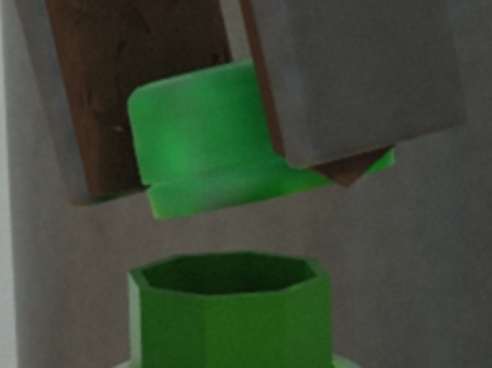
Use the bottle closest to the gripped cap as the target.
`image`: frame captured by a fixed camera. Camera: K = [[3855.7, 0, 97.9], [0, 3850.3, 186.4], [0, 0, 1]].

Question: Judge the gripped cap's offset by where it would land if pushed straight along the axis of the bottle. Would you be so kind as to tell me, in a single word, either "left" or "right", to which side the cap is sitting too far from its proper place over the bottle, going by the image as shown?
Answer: right
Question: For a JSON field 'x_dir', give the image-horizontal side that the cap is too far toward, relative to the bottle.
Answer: right
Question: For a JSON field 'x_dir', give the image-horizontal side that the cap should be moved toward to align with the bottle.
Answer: left
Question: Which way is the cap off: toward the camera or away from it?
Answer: Toward the camera, 5.2 mm.
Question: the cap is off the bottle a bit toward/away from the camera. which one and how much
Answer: toward, 5.2 mm
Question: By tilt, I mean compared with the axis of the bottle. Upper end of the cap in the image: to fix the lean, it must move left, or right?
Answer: right
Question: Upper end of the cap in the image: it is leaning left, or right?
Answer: left
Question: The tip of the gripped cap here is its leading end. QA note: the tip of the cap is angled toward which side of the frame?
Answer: Right
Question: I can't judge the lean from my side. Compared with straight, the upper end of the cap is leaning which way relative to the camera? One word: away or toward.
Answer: away
